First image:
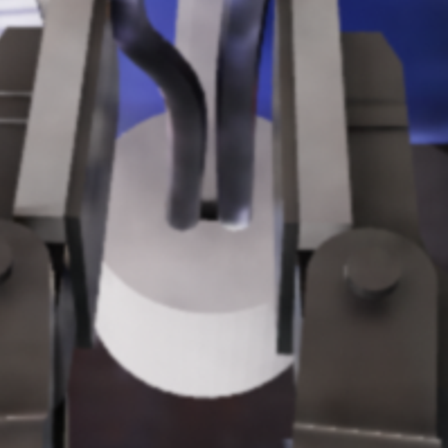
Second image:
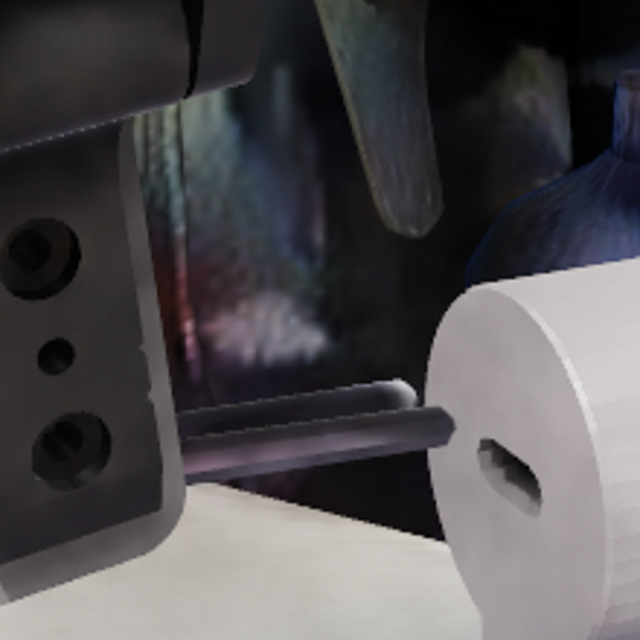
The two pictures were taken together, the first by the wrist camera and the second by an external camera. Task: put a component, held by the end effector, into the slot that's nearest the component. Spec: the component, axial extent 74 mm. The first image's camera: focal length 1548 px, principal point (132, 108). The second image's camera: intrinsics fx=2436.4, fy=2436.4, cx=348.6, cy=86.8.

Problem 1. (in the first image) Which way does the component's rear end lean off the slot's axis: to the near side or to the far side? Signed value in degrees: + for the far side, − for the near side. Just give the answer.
-2
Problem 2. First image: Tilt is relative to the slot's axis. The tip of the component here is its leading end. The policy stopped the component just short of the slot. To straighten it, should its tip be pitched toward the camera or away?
Its tip should be pitched toward the camera.
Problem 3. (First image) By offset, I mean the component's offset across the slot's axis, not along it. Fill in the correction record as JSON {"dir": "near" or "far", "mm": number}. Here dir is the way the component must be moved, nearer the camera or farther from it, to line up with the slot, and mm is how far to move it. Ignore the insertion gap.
{"dir": "far", "mm": 8.4}
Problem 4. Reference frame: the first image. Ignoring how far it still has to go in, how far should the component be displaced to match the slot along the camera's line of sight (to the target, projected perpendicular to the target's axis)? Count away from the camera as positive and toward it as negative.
+8.4 mm
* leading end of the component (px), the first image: (208, 223)
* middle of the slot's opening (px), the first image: (208, 205)
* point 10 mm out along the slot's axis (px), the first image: (211, 167)
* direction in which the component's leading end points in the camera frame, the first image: [0.01, 0.56, 0.83]
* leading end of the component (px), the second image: (432, 410)
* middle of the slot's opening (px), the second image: (509, 476)
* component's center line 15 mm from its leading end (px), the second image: (285, 432)
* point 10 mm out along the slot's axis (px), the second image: (415, 495)
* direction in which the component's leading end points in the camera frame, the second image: [0.91, -0.08, 0.41]
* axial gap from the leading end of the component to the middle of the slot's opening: 8.4 mm
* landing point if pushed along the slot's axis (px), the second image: (511, 395)
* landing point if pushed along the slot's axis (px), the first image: (206, 254)
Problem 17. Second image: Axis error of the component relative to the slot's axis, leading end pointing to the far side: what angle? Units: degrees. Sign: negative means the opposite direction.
1
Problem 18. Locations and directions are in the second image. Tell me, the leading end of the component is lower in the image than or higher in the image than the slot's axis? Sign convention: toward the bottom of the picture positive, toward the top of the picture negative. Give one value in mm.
-7.4
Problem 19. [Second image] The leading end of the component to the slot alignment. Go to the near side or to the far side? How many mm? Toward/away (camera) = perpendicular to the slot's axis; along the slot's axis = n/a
4.0 mm to the far side
